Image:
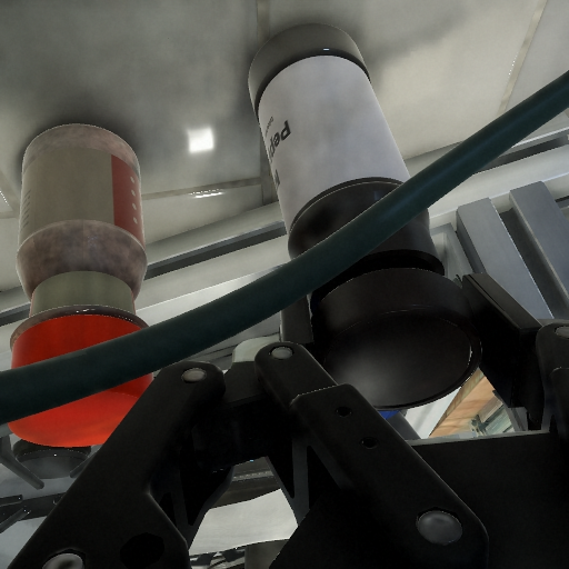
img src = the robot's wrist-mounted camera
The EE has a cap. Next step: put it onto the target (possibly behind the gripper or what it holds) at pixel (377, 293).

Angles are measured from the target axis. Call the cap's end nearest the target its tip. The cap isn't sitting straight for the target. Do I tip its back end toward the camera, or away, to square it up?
Away
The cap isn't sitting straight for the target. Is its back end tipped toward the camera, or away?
Toward
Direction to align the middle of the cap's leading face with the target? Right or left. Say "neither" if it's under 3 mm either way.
neither
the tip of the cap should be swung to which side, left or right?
left
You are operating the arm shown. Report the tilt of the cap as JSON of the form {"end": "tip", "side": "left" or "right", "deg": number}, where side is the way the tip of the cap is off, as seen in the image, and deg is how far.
{"end": "tip", "side": "right", "deg": 4.9}
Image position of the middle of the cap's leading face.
(388, 325)
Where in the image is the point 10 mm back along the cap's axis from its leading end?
(395, 353)
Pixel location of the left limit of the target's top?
(311, 314)
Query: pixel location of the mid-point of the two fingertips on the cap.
(381, 306)
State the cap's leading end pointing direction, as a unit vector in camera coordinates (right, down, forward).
[-0.04, -0.70, 0.71]
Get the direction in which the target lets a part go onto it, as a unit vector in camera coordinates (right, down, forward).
[-0.19, -0.81, 0.55]
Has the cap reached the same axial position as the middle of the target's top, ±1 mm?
No
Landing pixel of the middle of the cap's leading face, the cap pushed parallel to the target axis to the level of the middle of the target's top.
(377, 293)
